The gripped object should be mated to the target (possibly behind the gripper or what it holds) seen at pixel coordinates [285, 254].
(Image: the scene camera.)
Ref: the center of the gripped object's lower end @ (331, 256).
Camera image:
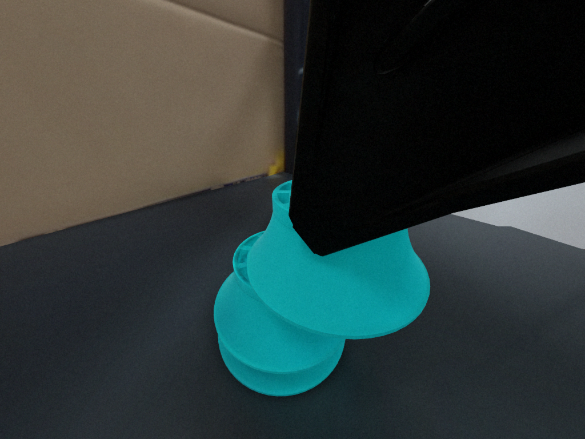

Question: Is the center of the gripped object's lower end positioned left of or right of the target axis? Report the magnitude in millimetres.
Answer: 18.2 mm right
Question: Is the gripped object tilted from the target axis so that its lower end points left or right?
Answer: Right
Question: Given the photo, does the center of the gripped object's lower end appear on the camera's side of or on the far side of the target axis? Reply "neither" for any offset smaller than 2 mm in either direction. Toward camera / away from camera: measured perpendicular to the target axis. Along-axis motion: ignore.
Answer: Camera's side
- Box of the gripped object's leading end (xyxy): [247, 218, 428, 339]
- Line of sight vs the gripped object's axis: 53°
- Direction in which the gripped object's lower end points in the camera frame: [0.01, 0.89, 0.46]
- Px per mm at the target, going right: 2.4
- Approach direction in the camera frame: [-0.04, 0.88, 0.48]
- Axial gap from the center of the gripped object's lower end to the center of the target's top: 4.2 mm
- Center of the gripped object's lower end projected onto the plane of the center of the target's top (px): (329, 264)
